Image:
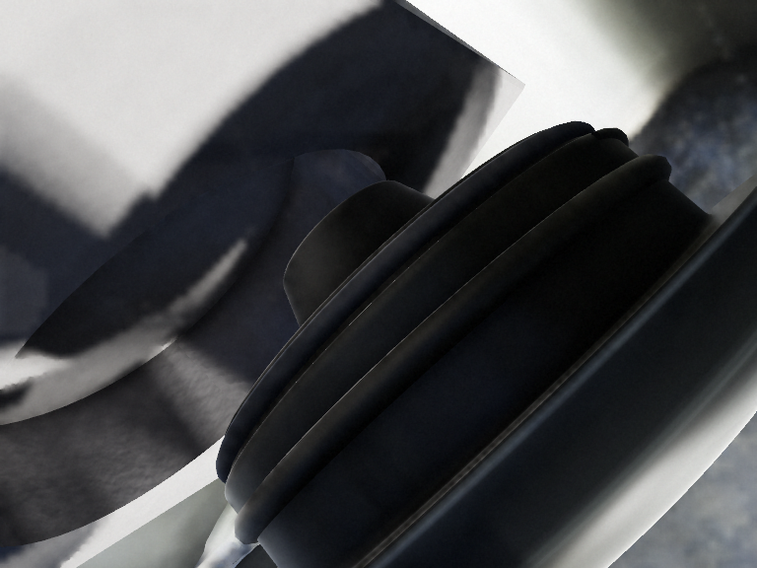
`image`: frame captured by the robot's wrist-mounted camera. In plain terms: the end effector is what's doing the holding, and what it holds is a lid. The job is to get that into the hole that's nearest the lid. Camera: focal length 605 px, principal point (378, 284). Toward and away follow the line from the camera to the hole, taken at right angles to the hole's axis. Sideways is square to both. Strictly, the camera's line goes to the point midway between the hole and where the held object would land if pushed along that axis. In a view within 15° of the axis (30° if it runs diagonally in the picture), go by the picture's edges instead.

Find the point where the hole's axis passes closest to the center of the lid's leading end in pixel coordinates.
(231, 365)
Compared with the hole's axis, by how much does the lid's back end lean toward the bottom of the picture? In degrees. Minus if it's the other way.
5
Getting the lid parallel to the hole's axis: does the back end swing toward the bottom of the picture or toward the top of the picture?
up
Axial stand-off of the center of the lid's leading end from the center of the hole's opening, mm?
3.1 mm
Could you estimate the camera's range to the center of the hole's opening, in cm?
10.0 cm
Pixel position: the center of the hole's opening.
(219, 352)
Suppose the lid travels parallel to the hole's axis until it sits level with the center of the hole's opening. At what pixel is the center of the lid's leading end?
(329, 225)
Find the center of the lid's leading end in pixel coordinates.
(343, 238)
